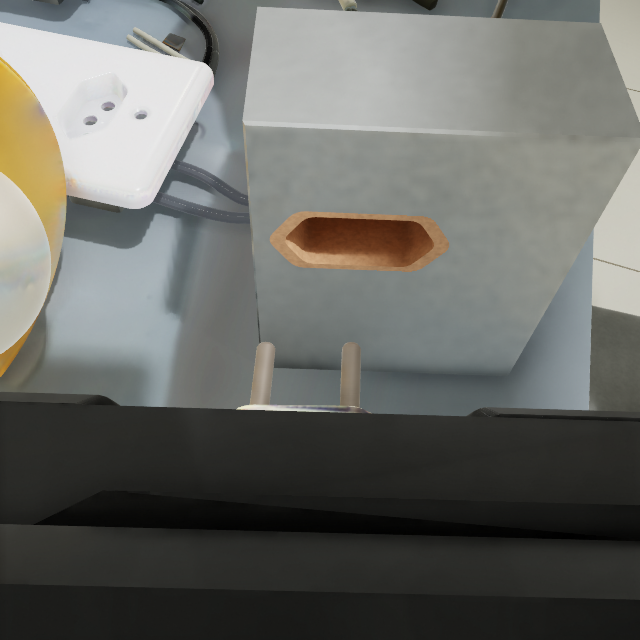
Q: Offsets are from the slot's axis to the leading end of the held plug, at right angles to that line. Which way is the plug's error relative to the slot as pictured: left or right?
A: Left
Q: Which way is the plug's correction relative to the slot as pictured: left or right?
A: Right
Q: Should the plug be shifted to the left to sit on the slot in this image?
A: No
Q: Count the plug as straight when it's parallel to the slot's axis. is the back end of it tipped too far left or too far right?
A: left
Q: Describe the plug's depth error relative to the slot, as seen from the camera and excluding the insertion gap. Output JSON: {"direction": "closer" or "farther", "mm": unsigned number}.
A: {"direction": "closer", "mm": 0.7}
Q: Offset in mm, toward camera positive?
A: 0.7 mm
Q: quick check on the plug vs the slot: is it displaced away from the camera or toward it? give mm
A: toward the camera, 0.7 mm
